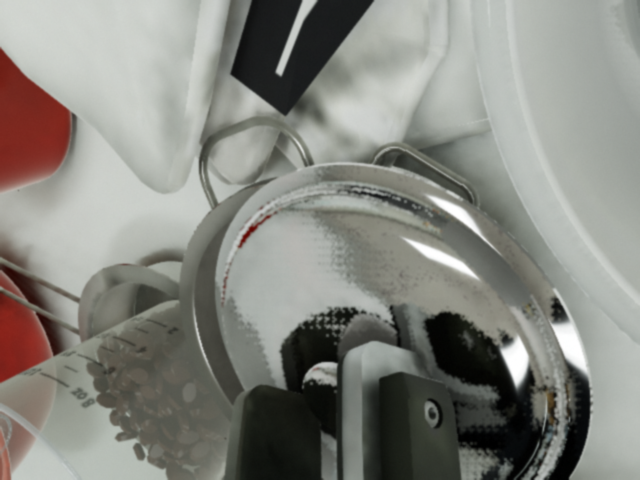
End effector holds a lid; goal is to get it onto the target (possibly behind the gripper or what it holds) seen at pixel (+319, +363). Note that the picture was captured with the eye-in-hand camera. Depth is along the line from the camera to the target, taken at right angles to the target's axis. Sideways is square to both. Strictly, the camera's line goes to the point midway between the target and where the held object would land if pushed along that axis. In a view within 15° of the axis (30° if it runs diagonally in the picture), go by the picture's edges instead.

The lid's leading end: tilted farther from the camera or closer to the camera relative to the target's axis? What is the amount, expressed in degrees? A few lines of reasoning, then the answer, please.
Leading end at [371, 358]
10 mm back along its center line: [351, 381]
If it were straight, that would be at [352, 381]
The difference has a component of 0.5 px farther from the camera
At about 3.06 px/mm, that's 0.5 / 3.06 = 0.2 mm
Its tail end leans asin(0.2 / 10) = 1° that way, so its leading end points closer to the camera
=> 1° closer
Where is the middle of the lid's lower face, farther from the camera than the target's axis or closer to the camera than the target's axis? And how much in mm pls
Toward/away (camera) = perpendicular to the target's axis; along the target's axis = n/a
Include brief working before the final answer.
Leading end at [371, 358], target at [319, 363]
Gap along the axis ≈ 3.4 mm
Pushed straight on, it lands at [377, 350]
Its miss has a component of 49.1 px closer to the camera
Scale that way ≈ 2.77 px/mm
Offset = 49.1 / 2.77 = 17.7 mm
=> 17.7 mm closer
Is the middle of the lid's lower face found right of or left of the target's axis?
Right
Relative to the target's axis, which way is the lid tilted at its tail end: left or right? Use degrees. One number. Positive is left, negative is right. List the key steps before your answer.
Leading end at [371, 358]
10 mm back along its center line: [351, 381]
If it were straight, that would be at [352, 381]
The difference has a component of 0.8 px left
At about 4.49 px/mm, that's 0.8 / 4.49 = 0.2 mm
Its tail end leans asin(0.2 / 10) = 1° that way, so its leading end points right
=> 1
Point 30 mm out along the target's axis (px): [251, 435]
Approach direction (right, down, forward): [0.51, -0.37, 0.78]
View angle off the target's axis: 47°
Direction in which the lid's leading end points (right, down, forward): [0.53, -0.37, 0.76]
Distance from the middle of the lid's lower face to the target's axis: 19.8 mm
